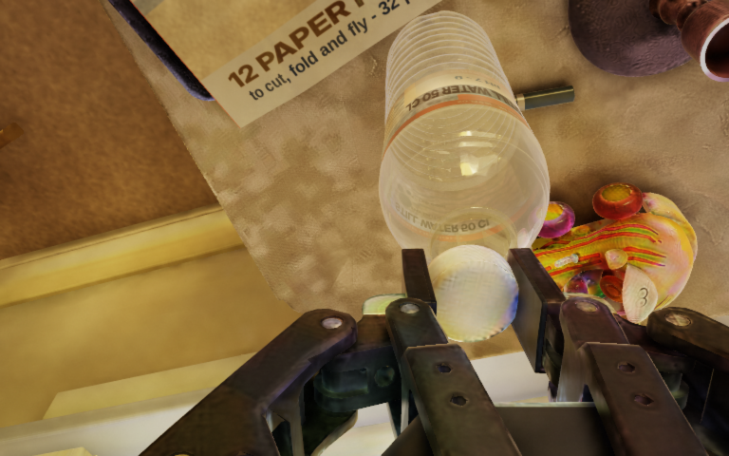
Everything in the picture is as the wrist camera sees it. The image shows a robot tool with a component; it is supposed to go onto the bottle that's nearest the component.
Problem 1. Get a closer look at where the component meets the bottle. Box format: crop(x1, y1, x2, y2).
crop(360, 200, 540, 380)
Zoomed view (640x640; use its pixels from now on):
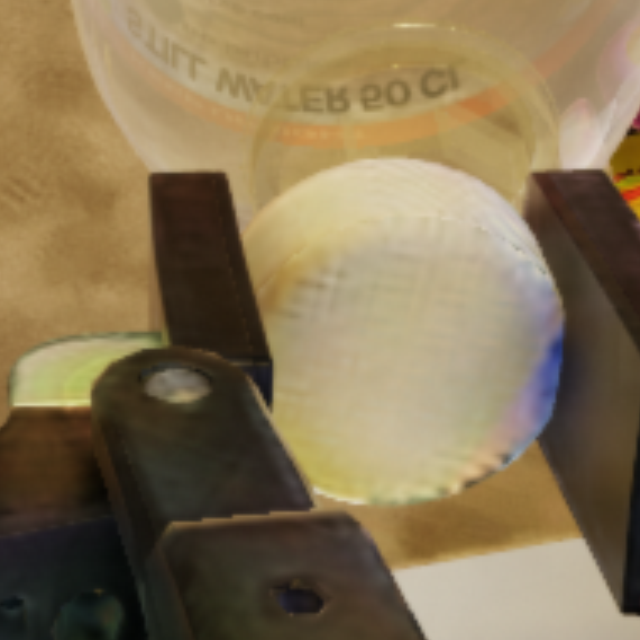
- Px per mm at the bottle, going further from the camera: 8.3
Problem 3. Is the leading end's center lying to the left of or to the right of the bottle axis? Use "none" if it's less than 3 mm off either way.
Left
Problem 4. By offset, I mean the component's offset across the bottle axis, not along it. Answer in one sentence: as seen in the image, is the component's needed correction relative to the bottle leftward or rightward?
Its needed correction is rightward.
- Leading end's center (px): (379, 306)
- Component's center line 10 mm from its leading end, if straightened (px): (392, 388)
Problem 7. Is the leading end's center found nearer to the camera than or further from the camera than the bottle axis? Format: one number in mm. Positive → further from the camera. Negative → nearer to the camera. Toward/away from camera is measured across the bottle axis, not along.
+0.2
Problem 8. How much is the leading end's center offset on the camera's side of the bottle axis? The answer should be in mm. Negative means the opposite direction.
-0.2
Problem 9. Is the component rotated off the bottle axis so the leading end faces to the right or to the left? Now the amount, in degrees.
5° left
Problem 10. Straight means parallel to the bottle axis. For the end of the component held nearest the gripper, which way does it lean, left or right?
right
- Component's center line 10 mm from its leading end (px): (399, 367)
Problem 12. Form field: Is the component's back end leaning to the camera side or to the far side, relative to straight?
The back end leans 12° to the camera side.
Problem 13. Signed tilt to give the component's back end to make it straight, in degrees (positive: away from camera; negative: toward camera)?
+12°
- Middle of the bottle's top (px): (415, 249)
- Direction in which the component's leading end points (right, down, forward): [0.00, -0.41, 0.91]
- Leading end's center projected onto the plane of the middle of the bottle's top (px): (372, 257)
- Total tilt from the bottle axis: 13°
